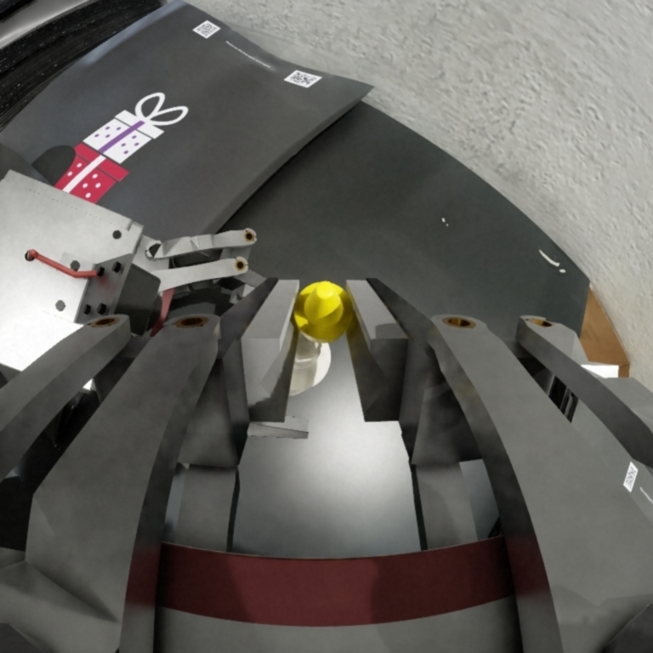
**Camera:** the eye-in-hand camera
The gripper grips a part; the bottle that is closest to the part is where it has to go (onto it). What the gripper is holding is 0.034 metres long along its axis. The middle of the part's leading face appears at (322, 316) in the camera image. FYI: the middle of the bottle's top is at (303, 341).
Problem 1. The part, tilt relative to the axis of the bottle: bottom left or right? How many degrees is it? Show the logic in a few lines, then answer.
Bottom at (322, 316)
30 mm back along its center line: (324, 293)
If it were straight, that would be at (339, 288)
The difference has a component of 14.6 px left
At about 3.51 px/mm, that's 14.6 / 3.51 = 4.2 mm
Its rear end leans asin(4.2 / 30) = 8° that way, so its bottom points right
So: 8° right

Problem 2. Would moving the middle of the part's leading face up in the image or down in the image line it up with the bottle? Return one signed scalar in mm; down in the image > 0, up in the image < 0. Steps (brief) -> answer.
Bottom at (322, 316), bottle at (303, 341)
Gap along the axis ≈ 14.1 mm
Pushed straight on, it lands at (317, 325)
Its miss has a component of 15.7 px up in the image
Scale that way ≈ 2.4 px/mm
Offset = 15.7 / 2.4 = 6.5 mm
So: 6.5

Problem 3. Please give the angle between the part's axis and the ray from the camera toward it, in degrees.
12

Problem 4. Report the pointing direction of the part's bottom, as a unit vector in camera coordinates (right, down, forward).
[-0.03, 0.18, 0.98]

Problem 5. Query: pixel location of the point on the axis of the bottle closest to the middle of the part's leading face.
(307, 333)
